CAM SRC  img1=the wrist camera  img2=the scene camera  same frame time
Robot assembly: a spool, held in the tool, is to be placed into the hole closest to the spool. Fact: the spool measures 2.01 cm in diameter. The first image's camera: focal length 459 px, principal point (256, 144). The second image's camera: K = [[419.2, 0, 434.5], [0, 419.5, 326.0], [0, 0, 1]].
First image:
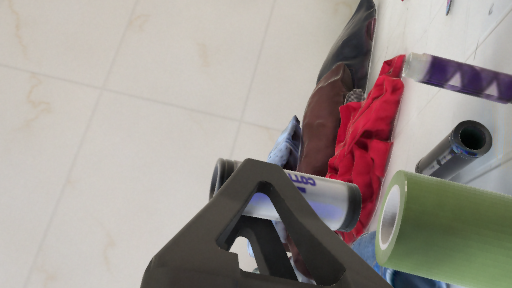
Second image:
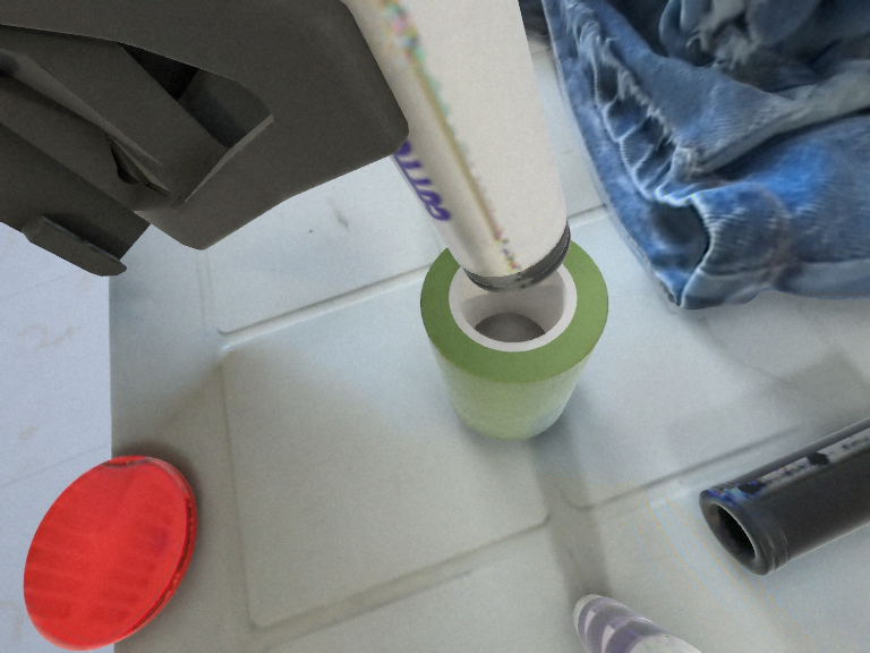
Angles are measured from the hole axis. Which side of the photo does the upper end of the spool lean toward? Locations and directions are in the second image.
The left.
